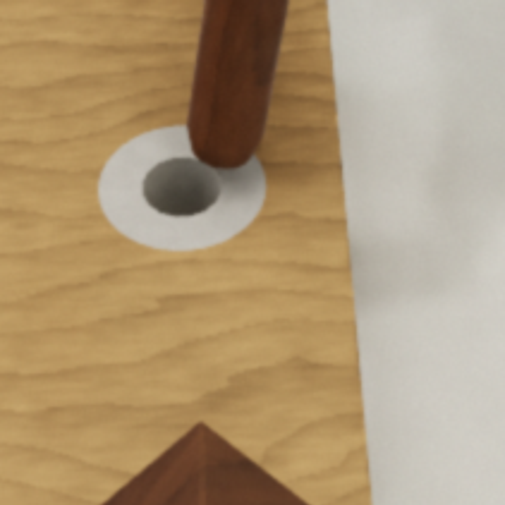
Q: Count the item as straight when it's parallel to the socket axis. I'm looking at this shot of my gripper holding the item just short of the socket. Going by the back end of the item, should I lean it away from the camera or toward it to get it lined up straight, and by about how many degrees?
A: Toward the camera, 7°
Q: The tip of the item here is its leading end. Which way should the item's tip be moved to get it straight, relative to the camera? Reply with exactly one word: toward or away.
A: away
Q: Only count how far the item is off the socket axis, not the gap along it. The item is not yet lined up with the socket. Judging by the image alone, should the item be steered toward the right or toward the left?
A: Toward the left
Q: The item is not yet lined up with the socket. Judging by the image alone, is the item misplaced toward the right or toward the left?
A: Toward the right
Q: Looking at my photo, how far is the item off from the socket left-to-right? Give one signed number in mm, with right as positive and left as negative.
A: +5.7 mm
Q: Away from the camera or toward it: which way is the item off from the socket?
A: away
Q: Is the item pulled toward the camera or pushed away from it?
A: pushed
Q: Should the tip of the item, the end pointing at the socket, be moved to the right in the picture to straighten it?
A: Yes
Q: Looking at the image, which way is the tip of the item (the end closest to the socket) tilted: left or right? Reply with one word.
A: left
